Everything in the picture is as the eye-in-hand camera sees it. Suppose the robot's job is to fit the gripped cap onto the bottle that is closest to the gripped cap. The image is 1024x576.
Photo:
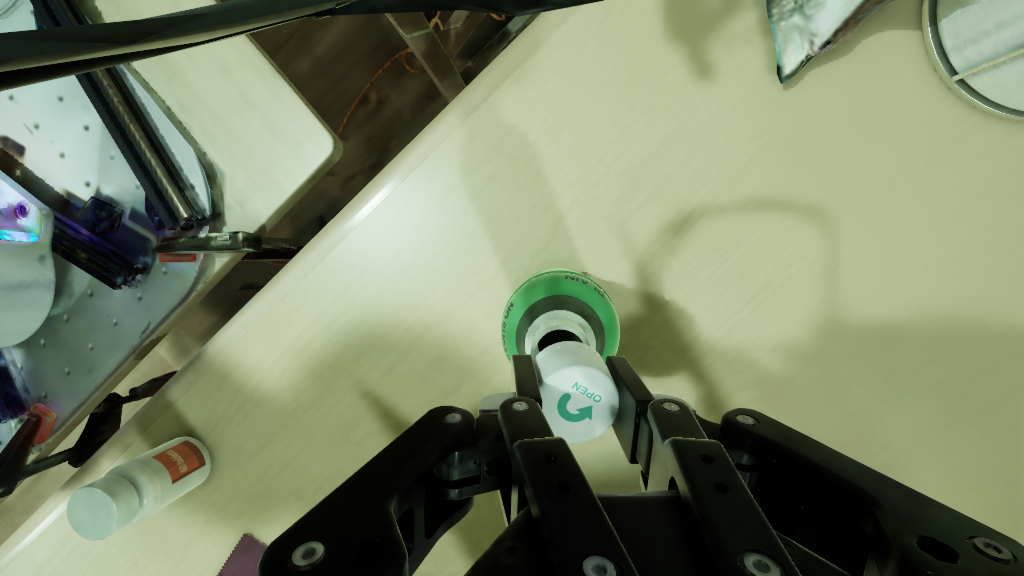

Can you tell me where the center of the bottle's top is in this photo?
(560, 354)

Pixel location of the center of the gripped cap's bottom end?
(567, 378)

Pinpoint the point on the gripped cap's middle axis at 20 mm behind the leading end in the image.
(576, 405)

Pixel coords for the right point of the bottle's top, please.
(591, 355)

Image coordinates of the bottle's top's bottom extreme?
(560, 384)

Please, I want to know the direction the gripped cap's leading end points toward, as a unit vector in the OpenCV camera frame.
[-0.04, -0.26, 0.96]

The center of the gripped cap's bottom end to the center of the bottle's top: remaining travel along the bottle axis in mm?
Can't tell exactly when looking along the axis: probably 0 to 20 mm. A look from the side would help.

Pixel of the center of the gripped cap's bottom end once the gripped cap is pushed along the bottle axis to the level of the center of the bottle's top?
(566, 368)

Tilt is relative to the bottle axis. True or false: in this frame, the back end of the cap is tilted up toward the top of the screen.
False

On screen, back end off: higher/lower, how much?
Lower, 11°

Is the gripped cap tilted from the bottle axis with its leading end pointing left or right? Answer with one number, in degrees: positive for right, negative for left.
-8

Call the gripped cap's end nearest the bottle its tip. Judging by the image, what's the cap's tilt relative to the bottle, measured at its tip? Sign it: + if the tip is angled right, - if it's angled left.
-8°

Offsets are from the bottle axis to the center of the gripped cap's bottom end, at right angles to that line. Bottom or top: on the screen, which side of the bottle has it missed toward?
bottom

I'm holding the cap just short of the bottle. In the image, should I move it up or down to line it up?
up
